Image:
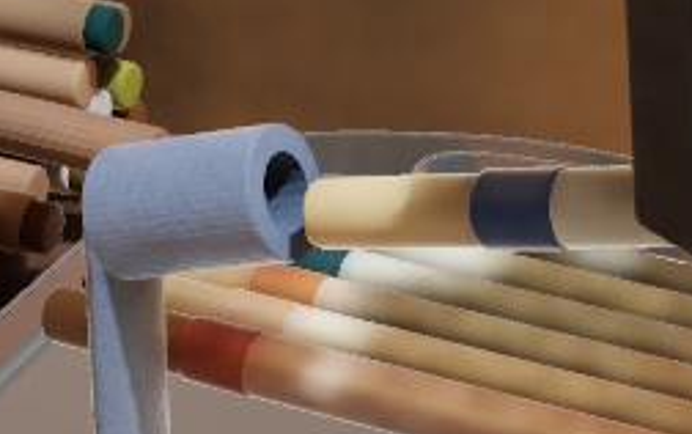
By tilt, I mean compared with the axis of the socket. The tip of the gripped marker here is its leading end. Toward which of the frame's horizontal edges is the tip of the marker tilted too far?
Toward the top edge
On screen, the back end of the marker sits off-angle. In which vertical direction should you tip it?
Up
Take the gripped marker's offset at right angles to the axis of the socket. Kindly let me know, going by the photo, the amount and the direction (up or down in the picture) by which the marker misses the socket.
Down, 3 mm
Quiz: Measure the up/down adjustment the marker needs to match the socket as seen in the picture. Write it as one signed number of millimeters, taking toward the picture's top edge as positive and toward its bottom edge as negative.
+3 mm
